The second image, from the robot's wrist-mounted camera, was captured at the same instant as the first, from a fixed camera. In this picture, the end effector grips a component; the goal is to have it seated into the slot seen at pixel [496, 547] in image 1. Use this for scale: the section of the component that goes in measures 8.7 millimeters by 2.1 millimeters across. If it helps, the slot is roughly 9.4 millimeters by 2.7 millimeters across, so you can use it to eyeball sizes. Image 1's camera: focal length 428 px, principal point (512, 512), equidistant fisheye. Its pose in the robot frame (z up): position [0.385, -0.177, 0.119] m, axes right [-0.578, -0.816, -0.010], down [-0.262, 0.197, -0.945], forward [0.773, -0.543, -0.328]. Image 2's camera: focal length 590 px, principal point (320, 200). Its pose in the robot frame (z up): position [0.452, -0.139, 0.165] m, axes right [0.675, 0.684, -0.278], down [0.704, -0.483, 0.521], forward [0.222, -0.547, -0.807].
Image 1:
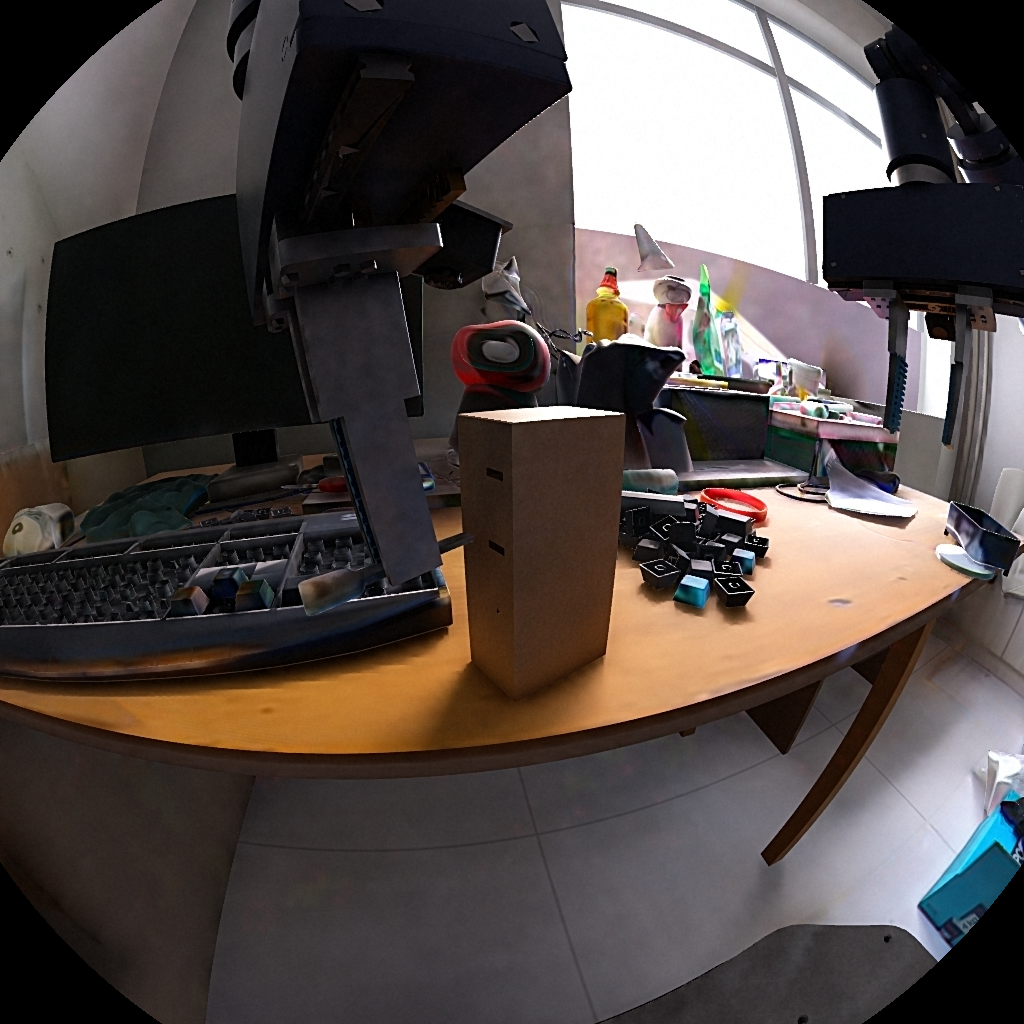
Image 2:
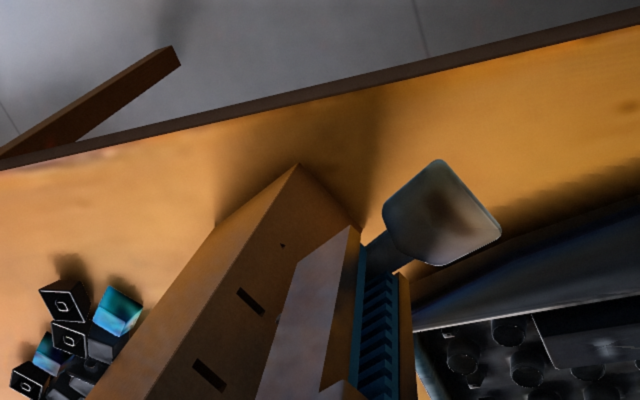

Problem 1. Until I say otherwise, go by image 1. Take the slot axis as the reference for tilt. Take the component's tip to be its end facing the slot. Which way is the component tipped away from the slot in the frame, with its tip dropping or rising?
rising
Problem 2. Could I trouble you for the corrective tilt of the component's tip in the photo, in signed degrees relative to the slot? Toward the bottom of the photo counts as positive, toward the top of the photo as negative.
+6°
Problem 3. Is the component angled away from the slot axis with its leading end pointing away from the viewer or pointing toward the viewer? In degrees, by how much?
toward, 1 degree
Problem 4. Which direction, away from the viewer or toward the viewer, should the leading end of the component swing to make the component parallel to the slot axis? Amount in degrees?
away, 1 degree
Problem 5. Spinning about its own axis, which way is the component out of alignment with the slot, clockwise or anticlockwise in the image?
It's out anticlockwise.
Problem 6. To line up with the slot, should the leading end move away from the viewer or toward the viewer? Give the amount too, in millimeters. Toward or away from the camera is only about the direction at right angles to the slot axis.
toward, 7.0 mm
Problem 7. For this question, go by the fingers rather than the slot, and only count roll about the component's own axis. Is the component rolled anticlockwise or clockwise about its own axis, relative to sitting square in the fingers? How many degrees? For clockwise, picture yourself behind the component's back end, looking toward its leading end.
clockwise, 1 degree
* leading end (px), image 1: (471, 535)
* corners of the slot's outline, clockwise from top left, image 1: (488, 539), (504, 548), (504, 556), (488, 546)
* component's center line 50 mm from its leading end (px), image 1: (330, 588)
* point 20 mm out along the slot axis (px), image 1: (441, 563)
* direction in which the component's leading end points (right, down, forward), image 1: [0.80, -0.29, 0.53]
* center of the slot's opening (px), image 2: (251, 302)
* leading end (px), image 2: (282, 326)
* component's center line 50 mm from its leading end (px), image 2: (438, 221)
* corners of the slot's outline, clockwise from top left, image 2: (240, 286), (265, 310), (261, 318), (236, 293)
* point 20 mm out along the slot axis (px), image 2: (303, 269)
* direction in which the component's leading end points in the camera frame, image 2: [-0.69, 0.55, 0.47]
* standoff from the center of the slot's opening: 4.0 mm
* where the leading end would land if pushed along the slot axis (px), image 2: (272, 331)
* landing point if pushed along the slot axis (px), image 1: (481, 532)
